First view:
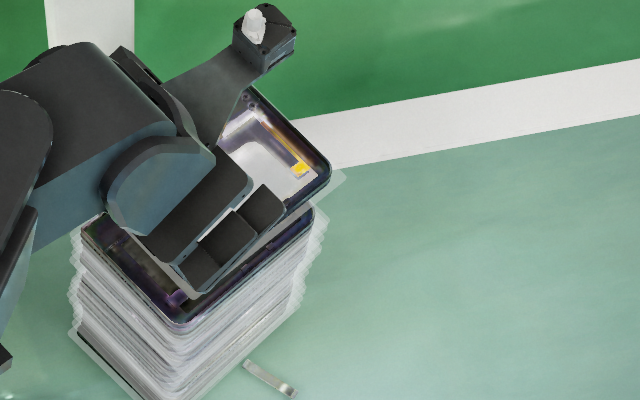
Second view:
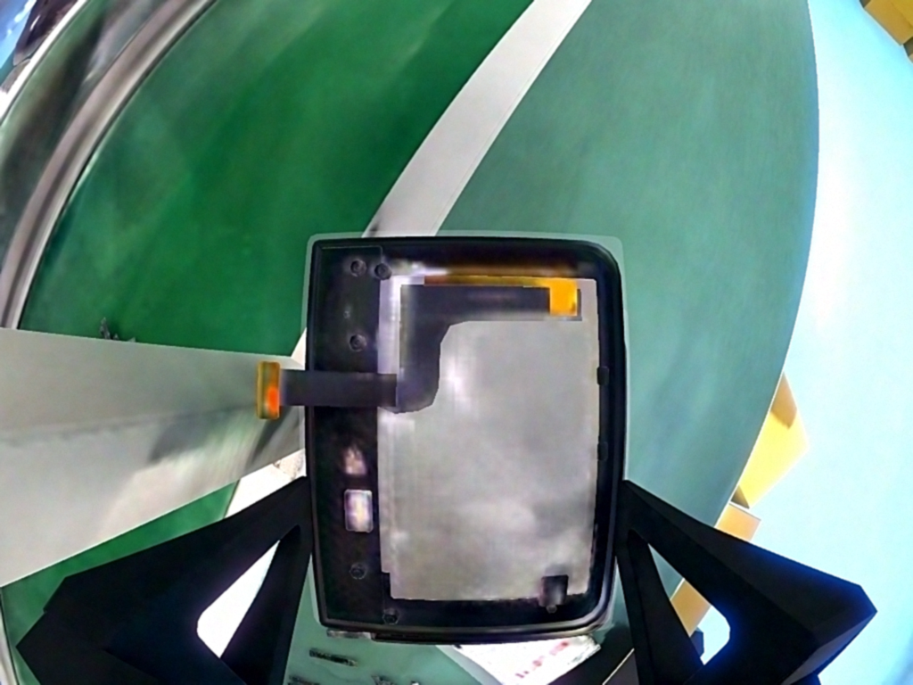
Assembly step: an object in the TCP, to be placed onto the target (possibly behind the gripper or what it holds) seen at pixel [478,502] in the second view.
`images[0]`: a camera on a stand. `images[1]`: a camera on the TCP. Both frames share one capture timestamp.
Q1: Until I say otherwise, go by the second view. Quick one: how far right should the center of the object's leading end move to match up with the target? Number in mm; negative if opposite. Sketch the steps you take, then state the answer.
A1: Leading end at [465, 448], target at [478, 502]
Gap along the axis ≈ 12.5 mm
Pushed straight on, it lands at [464, 441]
Its miss has a component of 13.5 px left
Scale that way ≈ 3.1 px/mm
Offset = 13.5 / 3.1 = 4.4 mm
Final answer: 4.4
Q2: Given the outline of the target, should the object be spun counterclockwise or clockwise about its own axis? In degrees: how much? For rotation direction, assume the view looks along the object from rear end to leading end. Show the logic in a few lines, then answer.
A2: Across its leading end, its midline runs from [299, 442] to [628, 443]
Matched to the target, that would run from [299, 444] to [628, 441]
So it's rolled about 1° clockwise
Final answer: Counterclockwise, 1 degree
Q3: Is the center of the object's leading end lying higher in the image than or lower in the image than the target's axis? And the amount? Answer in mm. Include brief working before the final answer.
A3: Leading end at [465, 448], target at [478, 502]
Gap along the axis ≈ 12.5 mm
Pushed straight on, it lands at [464, 441]
Its miss has a component of 61.0 px toward the top of the picture
Scale that way ≈ 2.95 px/mm
Offset = 61.0 / 2.95 = 20.7 mm
Final answer: Higher, 20.7 mm
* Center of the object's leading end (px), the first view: [217, 181]
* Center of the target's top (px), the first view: [196, 215]
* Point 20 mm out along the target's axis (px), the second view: [481, 524]
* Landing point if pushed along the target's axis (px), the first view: [216, 191]
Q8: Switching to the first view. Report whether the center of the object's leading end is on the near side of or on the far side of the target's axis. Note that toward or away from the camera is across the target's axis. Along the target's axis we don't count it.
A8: Far side
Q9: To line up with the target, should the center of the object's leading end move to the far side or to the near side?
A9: Near side
